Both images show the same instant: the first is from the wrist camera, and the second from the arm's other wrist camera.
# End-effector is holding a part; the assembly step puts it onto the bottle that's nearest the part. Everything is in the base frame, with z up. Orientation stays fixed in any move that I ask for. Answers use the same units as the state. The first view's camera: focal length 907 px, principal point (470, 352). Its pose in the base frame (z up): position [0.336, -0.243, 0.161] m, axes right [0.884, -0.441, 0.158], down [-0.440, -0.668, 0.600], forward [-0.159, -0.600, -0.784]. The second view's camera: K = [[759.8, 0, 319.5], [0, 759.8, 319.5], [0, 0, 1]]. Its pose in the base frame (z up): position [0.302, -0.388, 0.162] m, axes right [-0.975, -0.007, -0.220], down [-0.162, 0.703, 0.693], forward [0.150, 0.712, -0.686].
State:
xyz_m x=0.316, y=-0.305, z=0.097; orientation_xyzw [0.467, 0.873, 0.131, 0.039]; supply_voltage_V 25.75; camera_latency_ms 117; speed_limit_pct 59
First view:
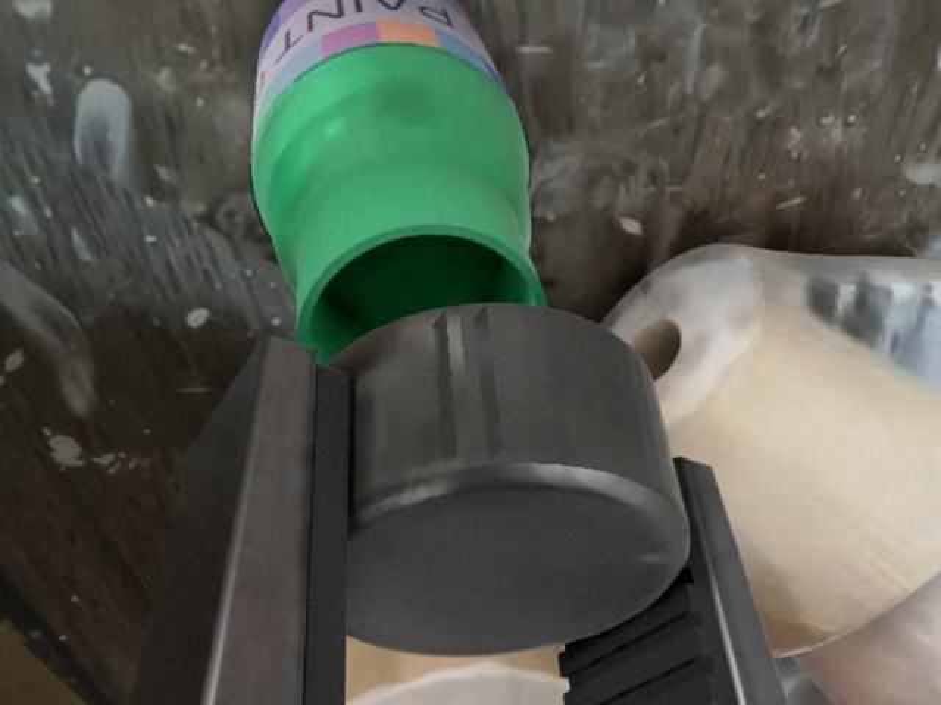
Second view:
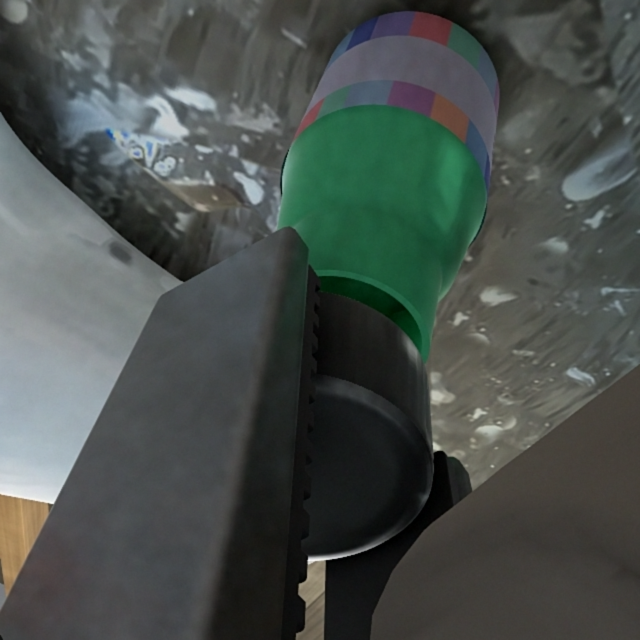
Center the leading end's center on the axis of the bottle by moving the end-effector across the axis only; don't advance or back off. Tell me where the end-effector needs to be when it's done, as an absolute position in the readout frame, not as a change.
x=0.313, y=-0.302, z=0.097
